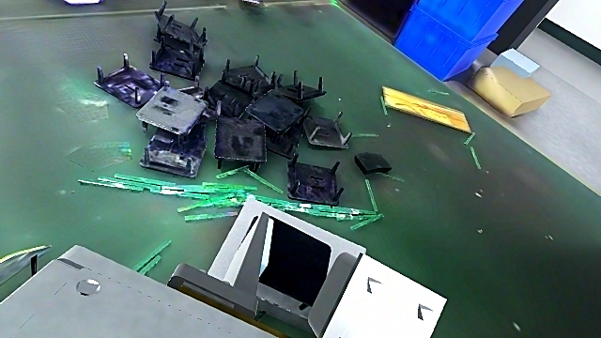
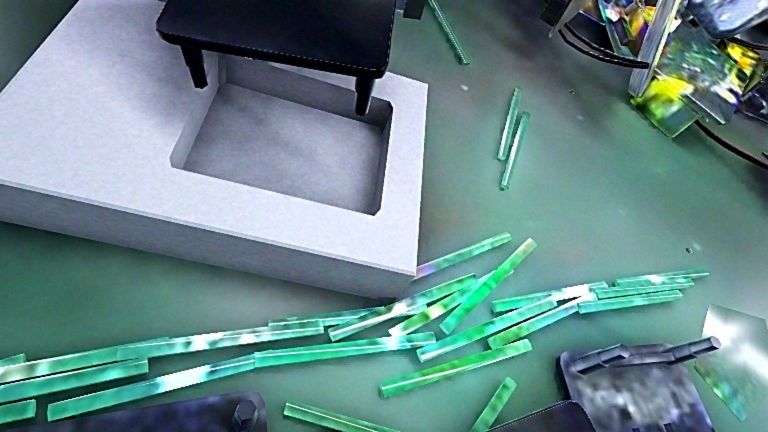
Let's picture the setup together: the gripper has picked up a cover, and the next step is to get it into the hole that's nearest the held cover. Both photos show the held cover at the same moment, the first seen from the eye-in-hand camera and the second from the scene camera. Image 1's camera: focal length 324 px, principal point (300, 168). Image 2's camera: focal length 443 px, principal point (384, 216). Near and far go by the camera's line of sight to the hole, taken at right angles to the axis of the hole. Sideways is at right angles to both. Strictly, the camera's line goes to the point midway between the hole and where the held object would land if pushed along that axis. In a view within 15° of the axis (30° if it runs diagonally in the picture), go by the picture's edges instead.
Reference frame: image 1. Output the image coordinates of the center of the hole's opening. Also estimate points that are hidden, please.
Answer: (277, 252)
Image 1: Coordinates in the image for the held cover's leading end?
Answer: (279, 271)
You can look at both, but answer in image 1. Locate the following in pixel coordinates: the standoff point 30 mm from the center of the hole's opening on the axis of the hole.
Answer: (290, 228)
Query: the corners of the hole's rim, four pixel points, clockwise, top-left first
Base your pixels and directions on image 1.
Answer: (255, 214), (317, 242), (302, 294), (230, 263)
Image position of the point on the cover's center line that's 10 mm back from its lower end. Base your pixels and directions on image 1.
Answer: (286, 264)
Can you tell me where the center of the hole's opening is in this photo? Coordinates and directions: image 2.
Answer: (295, 129)
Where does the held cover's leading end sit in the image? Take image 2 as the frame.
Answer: (293, 54)
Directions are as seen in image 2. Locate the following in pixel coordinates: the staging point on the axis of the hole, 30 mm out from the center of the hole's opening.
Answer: (315, 20)
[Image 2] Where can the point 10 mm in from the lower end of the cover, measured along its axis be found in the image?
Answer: (292, 18)
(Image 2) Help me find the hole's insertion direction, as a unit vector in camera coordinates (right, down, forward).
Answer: [-0.28, 0.51, 0.81]
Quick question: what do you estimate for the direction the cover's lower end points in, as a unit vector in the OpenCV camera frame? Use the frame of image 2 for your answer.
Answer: [-0.15, 0.48, 0.86]
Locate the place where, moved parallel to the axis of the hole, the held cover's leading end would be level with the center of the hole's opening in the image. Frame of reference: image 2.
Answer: (290, 80)
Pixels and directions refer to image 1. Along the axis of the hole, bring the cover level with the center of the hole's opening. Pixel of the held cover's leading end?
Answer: (276, 277)
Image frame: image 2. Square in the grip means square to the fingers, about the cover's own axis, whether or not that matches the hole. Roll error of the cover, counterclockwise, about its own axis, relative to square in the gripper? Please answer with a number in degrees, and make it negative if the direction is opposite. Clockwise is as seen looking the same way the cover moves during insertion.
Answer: -1
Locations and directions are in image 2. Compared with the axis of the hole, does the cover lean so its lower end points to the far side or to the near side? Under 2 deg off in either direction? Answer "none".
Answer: Far side
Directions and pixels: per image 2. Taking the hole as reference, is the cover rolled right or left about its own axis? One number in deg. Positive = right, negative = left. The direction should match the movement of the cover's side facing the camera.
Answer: 1
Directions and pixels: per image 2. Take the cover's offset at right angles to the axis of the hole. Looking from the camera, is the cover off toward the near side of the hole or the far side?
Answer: Far side
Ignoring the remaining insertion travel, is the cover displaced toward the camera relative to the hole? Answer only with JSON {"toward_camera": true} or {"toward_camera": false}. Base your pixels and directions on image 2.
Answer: {"toward_camera": false}
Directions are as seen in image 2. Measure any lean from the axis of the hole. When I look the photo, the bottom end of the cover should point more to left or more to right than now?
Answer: left
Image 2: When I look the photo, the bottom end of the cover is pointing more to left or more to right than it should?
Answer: right
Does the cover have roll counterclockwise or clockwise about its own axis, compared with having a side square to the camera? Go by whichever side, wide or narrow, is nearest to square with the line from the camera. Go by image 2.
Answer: Clockwise
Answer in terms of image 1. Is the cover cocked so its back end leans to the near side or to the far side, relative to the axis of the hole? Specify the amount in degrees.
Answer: Far side, 5 deg
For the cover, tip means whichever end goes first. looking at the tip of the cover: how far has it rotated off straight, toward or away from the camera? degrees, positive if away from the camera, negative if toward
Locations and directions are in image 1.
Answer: -5°
